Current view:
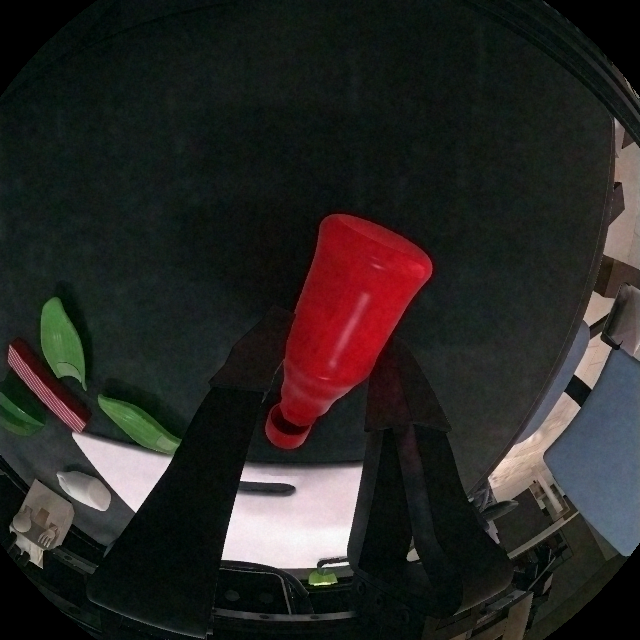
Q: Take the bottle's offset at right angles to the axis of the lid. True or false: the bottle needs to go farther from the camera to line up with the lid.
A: True
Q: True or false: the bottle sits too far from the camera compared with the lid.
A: False
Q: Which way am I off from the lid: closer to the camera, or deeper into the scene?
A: Closer to the camera.
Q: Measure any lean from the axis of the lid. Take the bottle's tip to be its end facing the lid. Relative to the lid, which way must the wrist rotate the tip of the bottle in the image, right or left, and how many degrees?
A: Right, 3 degrees
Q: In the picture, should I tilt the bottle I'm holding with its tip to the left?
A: No
